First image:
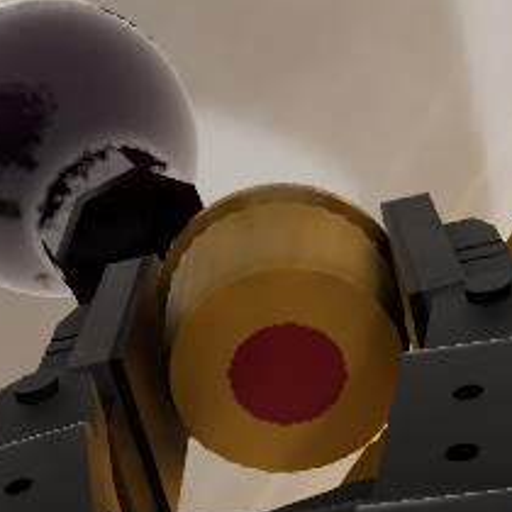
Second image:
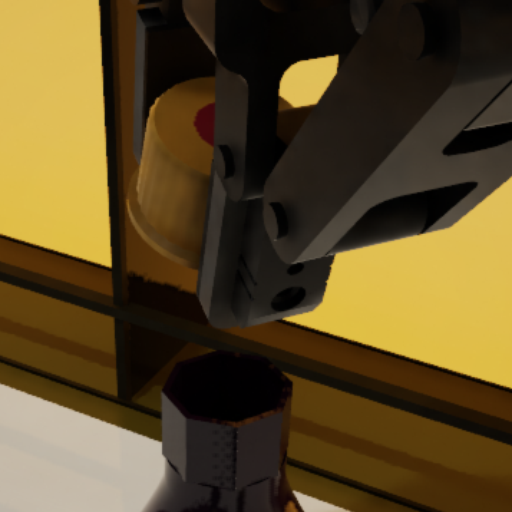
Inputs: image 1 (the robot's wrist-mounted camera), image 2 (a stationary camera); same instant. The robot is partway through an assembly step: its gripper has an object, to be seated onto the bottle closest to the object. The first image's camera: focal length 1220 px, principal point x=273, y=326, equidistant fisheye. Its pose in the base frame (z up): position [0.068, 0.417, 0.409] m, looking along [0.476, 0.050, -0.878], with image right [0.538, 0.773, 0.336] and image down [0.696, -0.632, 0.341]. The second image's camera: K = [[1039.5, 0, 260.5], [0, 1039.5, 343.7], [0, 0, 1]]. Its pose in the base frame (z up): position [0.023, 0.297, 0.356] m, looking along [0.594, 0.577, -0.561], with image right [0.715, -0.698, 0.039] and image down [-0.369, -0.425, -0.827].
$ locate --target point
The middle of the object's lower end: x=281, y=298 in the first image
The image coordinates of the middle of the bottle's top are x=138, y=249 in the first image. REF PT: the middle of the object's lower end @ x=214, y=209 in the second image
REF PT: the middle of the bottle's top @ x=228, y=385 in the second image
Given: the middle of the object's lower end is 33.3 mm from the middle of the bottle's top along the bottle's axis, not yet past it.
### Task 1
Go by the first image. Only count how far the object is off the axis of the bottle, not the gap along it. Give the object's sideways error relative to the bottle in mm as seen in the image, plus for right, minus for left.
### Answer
+11.4 mm
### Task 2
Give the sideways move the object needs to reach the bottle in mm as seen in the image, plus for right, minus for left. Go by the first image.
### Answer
-11.4 mm
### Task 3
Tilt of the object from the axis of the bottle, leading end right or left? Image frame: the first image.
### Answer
right
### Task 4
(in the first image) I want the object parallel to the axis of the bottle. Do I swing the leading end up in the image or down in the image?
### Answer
down
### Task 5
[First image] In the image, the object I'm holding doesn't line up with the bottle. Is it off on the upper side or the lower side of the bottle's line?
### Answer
upper
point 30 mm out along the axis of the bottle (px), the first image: x=192, y=313
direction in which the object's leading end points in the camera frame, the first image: [-0.03, -0.47, 0.88]
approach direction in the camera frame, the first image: [-0.34, -0.34, 0.88]
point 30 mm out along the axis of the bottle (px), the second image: x=231, y=253
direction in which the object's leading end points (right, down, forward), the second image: [-0.21, 0.62, 0.76]
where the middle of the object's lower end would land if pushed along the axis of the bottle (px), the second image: x=211, y=353
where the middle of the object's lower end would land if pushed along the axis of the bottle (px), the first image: x=208, y=230
